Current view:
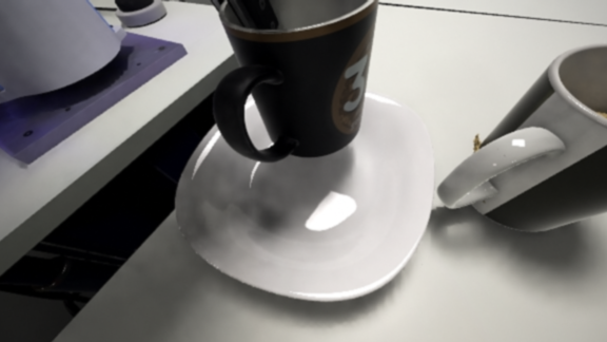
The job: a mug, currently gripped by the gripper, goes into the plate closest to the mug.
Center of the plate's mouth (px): x=308, y=155
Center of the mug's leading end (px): x=313, y=122
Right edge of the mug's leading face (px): x=359, y=115
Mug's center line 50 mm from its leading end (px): x=306, y=67
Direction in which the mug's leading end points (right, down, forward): [0.10, 0.50, 0.86]
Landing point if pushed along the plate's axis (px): x=313, y=125
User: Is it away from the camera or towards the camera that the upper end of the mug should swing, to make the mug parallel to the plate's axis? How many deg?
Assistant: Towards, 1 deg
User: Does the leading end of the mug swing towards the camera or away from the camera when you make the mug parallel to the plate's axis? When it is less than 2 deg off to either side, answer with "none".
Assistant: none
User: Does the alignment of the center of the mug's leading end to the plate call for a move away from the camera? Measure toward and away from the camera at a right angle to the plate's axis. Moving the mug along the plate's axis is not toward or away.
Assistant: No
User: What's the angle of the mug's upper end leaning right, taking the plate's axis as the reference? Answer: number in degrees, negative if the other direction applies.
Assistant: -1
